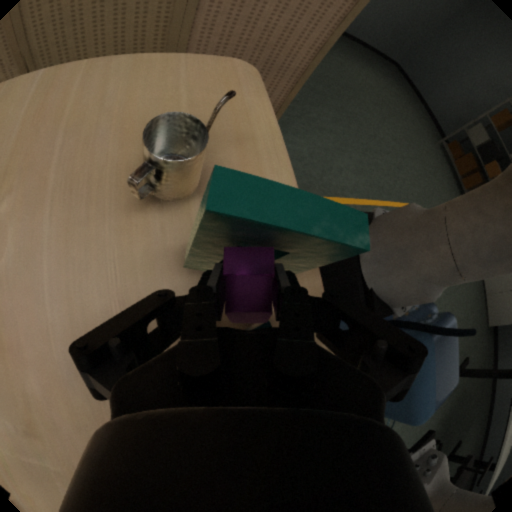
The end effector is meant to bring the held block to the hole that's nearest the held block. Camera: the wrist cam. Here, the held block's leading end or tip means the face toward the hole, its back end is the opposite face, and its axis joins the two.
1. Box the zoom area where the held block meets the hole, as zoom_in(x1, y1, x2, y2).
zoom_in(170, 200, 340, 370)
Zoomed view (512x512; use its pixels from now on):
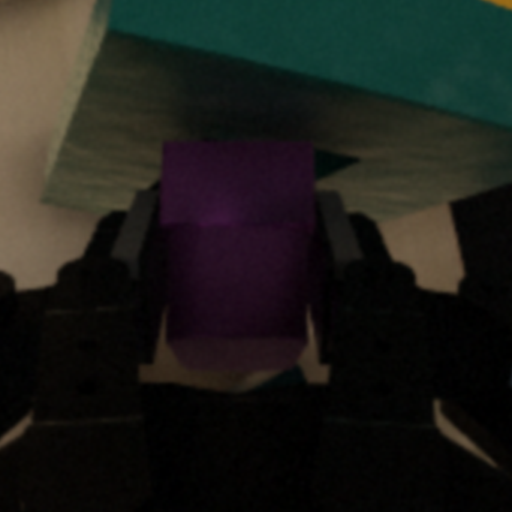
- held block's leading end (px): (237, 194)
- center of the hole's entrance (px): (240, 176)
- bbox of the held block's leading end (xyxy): [162, 139, 313, 233]
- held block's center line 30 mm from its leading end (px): (237, 318)
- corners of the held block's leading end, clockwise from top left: (162, 139), (313, 140), (292, 233), (184, 233)
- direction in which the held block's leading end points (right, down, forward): [-0.01, -0.93, 0.38]
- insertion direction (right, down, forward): [0.09, -0.96, 0.26]
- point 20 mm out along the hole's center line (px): (232, 252)
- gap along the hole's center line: 7.7 mm
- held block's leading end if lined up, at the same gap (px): (237, 205)
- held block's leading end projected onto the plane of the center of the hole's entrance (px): (241, 163)

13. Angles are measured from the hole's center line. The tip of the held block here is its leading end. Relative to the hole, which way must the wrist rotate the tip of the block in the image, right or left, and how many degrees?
Right, 5 degrees

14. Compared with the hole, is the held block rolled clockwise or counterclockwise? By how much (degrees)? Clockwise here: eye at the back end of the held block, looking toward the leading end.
counterclockwise, 20 deg

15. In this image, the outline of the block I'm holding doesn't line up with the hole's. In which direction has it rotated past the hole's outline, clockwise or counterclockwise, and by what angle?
Counterclockwise, 20°.

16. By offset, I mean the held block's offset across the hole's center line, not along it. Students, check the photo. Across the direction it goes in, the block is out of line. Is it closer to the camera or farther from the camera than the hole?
Closer

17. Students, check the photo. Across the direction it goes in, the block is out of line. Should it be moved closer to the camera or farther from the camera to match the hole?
Farther

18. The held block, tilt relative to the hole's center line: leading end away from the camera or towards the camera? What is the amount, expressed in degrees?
away, 7 deg
